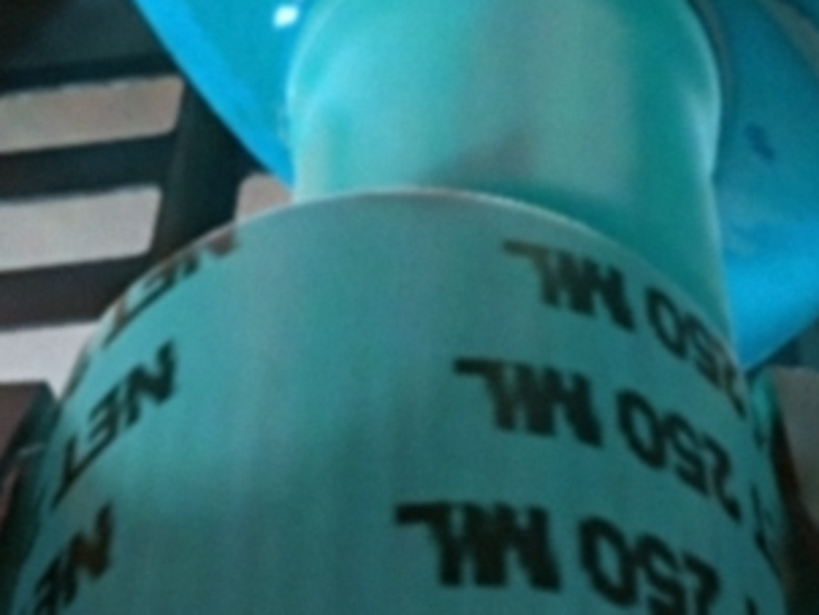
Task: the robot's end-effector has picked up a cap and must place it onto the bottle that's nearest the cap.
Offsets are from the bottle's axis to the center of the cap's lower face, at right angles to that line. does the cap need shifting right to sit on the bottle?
yes

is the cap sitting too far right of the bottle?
no

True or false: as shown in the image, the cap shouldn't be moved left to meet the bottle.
True

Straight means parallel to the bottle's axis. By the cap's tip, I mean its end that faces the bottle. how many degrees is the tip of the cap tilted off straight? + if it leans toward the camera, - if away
+3.7°

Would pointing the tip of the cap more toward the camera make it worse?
Yes

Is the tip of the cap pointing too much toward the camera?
Yes

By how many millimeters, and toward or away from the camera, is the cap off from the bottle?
1.6 mm toward the camera.
